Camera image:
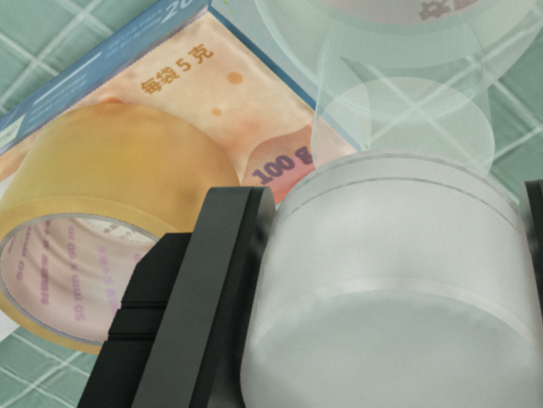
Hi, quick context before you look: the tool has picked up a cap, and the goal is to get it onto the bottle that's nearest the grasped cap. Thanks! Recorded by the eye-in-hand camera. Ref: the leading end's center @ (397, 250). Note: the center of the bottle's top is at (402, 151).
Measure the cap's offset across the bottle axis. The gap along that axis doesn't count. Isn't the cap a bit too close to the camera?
Yes
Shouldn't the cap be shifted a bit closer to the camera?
No
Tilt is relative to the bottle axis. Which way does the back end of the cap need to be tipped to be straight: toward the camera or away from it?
The back end needs to be tipped away from the camera.
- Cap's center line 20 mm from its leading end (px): (394, 394)
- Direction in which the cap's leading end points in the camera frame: [0.05, -0.51, 0.86]
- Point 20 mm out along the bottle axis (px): (401, 260)
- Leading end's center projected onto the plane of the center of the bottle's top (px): (398, 142)
